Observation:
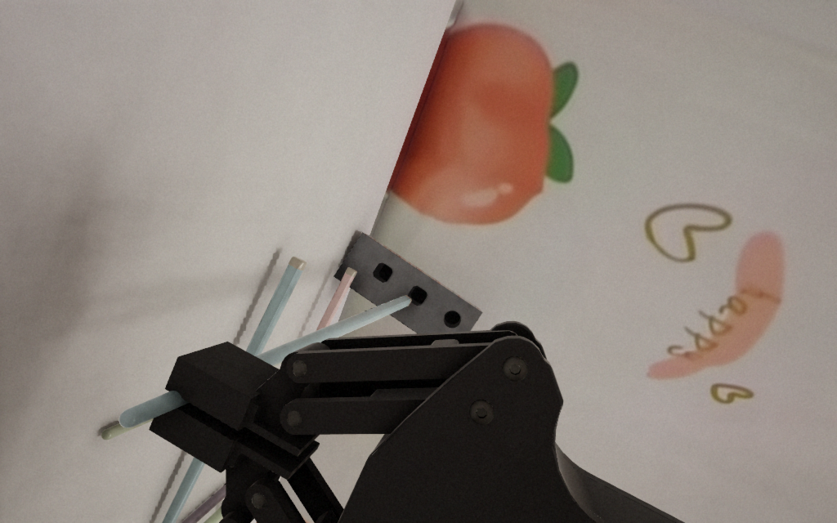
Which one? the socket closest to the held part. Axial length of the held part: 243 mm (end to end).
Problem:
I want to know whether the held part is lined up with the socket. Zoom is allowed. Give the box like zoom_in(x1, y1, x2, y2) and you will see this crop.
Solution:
zoom_in(360, 260, 460, 360)
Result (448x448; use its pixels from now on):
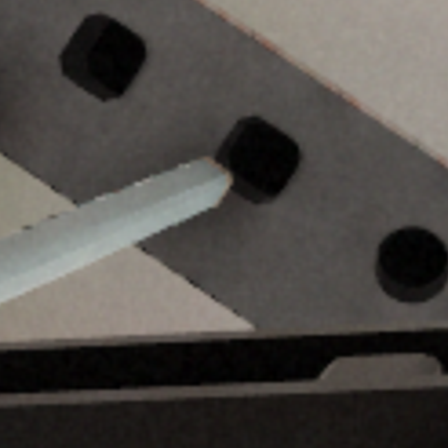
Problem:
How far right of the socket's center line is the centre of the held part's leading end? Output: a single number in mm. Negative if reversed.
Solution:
-7.1
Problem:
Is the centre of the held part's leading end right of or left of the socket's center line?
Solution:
left
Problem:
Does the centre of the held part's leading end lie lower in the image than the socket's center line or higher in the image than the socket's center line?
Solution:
lower
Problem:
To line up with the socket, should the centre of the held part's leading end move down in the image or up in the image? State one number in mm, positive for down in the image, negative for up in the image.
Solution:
-3.1
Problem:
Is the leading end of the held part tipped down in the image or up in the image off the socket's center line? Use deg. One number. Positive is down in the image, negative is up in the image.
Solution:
-2.3
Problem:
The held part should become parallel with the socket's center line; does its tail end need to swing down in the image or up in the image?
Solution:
up
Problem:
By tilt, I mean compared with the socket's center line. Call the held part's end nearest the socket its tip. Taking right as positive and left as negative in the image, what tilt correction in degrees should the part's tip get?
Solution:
-6.3°
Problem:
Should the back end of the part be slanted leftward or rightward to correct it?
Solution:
It should be slanted rightward.
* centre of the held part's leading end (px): (208, 181)
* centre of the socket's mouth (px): (256, 160)
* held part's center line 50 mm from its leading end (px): (129, 215)
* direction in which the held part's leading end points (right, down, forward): [0.19, -0.01, 0.98]
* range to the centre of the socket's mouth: 33.0 cm
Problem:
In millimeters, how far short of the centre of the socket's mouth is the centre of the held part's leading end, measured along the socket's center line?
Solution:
Hard to tell from nearly end-on: about 2 to 36 mm. A side view would help.
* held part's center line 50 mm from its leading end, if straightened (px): (168, 200)
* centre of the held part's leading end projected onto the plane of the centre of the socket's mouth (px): (213, 179)
